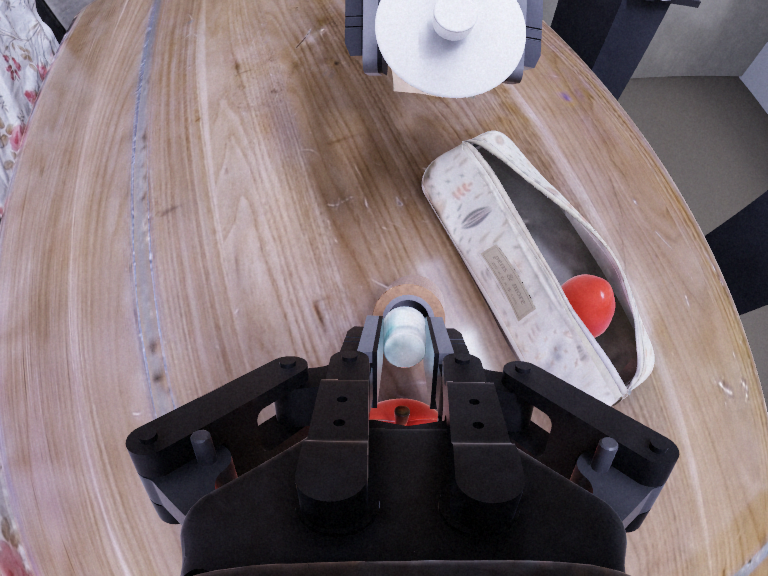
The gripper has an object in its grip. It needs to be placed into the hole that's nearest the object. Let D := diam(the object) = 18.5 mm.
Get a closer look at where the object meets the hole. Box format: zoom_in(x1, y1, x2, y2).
zoom_in(340, 270, 440, 370)
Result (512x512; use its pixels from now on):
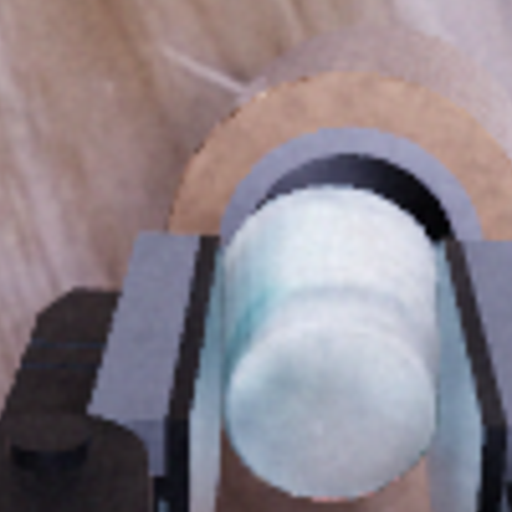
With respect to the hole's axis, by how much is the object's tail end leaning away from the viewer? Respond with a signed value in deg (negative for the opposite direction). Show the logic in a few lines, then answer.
Leading end at (330, 286)
10 mm back along its center line: (330, 348)
If it were straight, that would be at (318, 320)
The difference has a component of 23.0 px away from the viewer
At about 12.13 px/mm, that's 23.0 / 12.13 = 1.9 mm
Its tail end leans asin(1.9 / 10) = 11° that way, so its leading end points toward the viewer
So: 11
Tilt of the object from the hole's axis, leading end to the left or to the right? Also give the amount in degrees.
Left, 9°
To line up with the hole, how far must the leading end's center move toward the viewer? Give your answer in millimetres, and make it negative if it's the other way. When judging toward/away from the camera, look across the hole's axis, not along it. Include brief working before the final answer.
Leading end at (330, 286), hole at (350, 259)
Gap along the axis ≈ 15.3 mm
Pushed straight in, it lands at (346, 242)
Its miss has a component of 15.0 px toward the viewer
Scale that way ≈ 10.6 px/mm
Offset = 15.0 / 10.6 = 1.4 mm
So: -1.4
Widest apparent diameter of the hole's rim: 215 px
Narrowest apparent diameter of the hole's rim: 206 px
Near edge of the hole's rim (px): (384, 159)
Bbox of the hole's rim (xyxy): [243, 153, 458, 362]
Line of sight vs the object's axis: 29°
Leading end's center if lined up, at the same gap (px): (335, 305)
